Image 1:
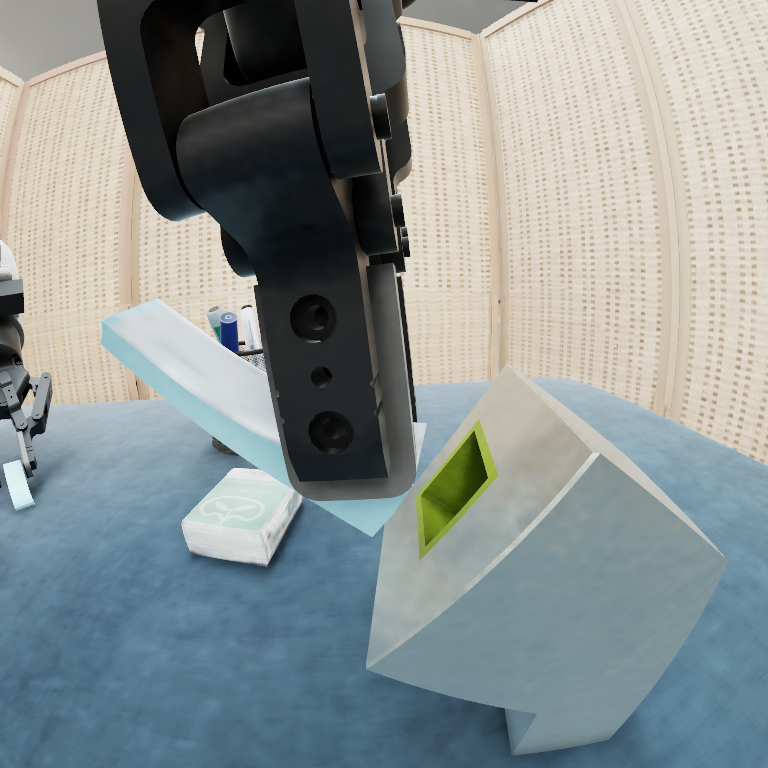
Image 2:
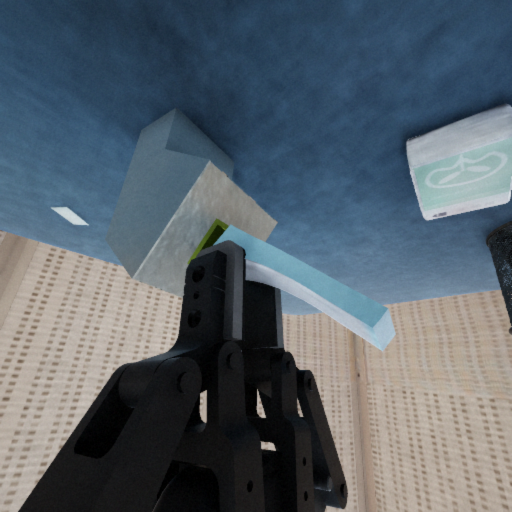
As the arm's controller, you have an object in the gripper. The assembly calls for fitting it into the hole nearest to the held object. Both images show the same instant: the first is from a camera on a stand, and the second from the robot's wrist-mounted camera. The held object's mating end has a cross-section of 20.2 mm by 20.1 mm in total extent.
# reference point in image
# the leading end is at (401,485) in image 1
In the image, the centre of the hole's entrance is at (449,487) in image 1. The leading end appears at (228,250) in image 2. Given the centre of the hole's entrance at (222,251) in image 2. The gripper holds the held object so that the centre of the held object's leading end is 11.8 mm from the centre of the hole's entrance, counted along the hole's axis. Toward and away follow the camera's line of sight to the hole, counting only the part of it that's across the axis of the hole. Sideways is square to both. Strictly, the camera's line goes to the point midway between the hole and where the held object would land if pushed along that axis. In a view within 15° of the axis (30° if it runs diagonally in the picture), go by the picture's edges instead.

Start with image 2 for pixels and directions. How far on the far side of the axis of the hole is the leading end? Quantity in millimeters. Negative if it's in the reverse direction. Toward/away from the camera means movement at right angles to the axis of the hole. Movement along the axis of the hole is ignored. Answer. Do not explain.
-6.5
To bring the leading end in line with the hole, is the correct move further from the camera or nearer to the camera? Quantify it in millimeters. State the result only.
6.5 mm further
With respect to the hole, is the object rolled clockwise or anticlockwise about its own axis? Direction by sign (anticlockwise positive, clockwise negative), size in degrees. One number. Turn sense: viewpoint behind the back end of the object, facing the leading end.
-14
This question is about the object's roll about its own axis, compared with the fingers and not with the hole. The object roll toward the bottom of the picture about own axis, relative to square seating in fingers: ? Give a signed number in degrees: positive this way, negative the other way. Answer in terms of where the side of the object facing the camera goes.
-16
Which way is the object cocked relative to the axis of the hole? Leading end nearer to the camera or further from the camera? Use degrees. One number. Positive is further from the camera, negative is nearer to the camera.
-1
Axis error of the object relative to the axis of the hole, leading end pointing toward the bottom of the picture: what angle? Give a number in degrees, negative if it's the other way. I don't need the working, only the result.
1
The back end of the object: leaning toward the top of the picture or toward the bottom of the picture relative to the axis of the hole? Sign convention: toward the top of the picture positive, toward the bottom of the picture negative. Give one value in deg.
1
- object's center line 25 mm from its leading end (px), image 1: (300,424)
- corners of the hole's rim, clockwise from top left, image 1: (473,429), (490,475), (421,551), (420,495)
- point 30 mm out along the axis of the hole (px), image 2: (257,275)
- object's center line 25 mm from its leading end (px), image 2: (263,271)
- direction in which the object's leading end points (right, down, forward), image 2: [-0.63, -0.35, 0.70]
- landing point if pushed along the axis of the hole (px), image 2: (216,242)
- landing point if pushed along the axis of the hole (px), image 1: (445,510)
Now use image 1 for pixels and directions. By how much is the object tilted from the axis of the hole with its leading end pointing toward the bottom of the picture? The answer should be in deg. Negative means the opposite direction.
-1
